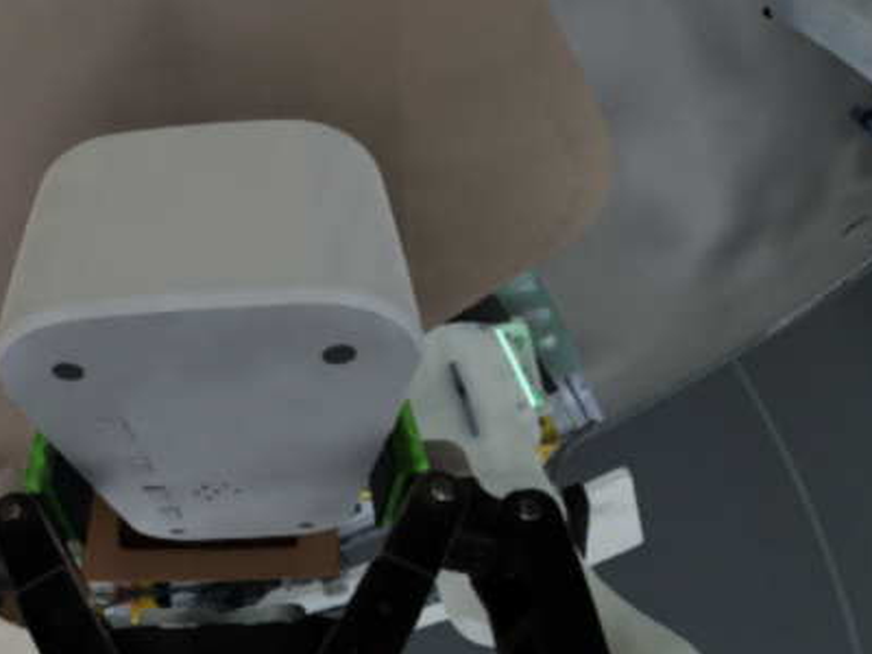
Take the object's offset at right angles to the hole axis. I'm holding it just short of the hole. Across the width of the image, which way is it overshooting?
To the right.

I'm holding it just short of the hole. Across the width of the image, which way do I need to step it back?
To the left.

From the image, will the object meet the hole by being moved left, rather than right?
Yes

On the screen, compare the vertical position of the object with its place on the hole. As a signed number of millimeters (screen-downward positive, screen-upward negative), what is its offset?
-2 mm

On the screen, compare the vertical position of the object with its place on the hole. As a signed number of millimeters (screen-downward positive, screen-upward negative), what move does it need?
+2 mm

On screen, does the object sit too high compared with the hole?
Yes

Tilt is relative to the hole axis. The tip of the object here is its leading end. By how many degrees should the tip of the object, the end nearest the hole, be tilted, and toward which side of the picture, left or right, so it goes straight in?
18° to the left

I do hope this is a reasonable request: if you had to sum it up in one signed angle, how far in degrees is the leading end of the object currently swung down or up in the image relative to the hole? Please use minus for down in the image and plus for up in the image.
-10°

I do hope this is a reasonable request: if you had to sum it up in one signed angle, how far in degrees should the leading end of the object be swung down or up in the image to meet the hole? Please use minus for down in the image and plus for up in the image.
+10°

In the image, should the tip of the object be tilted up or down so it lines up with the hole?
up
